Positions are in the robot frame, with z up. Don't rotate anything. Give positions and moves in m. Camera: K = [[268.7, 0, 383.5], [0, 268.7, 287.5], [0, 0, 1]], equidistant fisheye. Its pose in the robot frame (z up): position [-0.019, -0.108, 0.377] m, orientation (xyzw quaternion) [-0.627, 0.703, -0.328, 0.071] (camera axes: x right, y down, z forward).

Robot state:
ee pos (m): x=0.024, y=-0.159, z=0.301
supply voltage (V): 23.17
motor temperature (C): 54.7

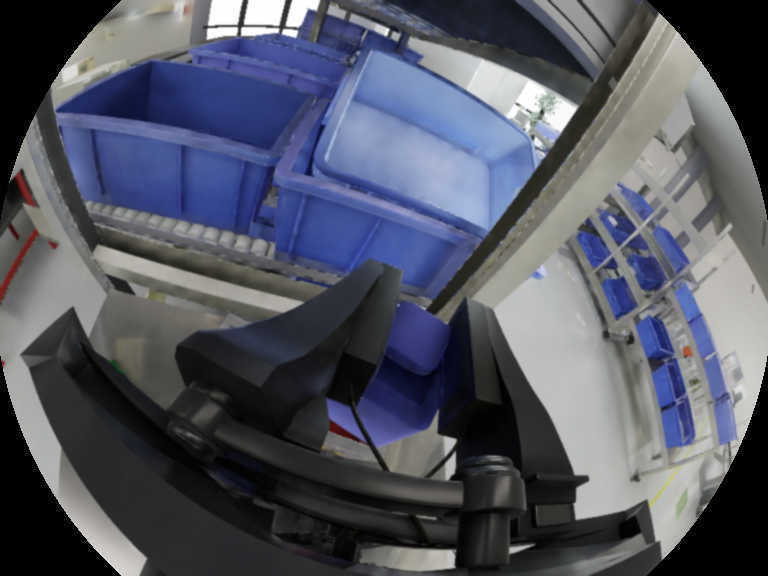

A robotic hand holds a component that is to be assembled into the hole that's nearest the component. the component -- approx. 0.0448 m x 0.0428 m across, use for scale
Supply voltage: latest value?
23.17 V
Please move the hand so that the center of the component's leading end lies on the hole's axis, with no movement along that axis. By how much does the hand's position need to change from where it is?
x=-0.001, y=-0.011, z=0.000
